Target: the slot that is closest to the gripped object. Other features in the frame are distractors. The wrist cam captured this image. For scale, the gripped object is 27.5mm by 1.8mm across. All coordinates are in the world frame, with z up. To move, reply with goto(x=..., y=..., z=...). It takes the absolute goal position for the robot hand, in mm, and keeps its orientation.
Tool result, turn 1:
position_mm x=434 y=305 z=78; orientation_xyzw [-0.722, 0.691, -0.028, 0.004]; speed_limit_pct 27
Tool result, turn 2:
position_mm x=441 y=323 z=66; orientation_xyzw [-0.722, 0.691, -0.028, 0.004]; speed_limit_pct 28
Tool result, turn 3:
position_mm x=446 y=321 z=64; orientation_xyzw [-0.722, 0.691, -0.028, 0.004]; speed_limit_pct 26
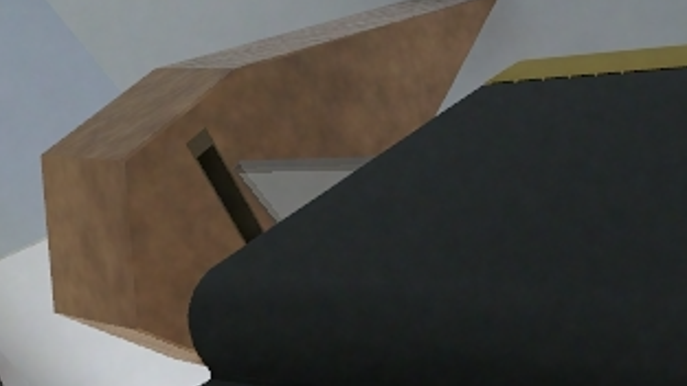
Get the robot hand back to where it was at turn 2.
goto(x=441, y=323, z=66)
